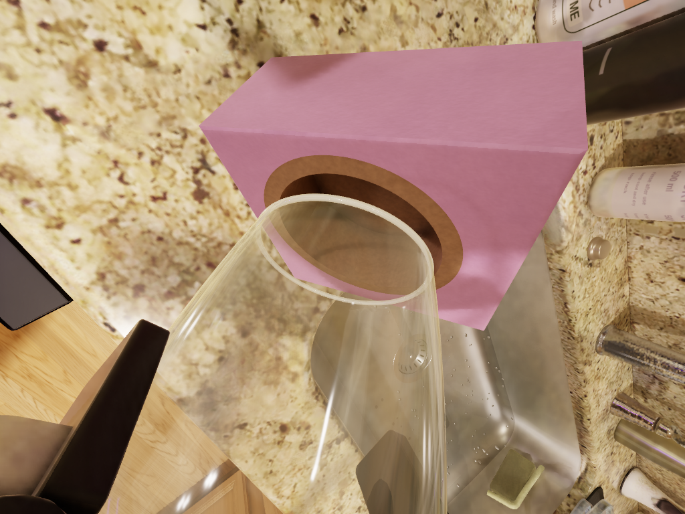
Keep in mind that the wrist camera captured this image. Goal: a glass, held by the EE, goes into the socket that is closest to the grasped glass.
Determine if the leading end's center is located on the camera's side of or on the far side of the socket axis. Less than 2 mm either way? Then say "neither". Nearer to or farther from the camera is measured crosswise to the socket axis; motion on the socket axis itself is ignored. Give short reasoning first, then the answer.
Leading end at [341, 259], socket at [355, 241]
Gap along the axis ≈ 20.8 mm
Pushed straight in, it lands at [360, 220]
Its miss has a component of 21.3 px towards the camera
Scale that way ≈ 1.26 px/mm
Offset = 21.3 / 1.26 = 16.9 mm
=> camera's side
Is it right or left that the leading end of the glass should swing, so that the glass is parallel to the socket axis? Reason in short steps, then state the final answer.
Leading end at [341, 259]
50 mm back along its center line: [298, 398]
If it were straight, that would be at [279, 391]
The difference has a component of 20.1 px right
At about 3.35 px/mm, that's 20.1 / 3.35 = 6.0 mm
Its back end leans asin(6.0 / 50) = 7° that way, so its leading end points left
=> right
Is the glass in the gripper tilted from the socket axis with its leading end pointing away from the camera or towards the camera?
away
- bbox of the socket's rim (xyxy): [279, 173, 441, 287]
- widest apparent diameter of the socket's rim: 173 px
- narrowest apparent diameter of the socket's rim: 96 px
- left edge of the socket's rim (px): [279, 206]
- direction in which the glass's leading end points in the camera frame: [0.25, -0.81, 0.54]
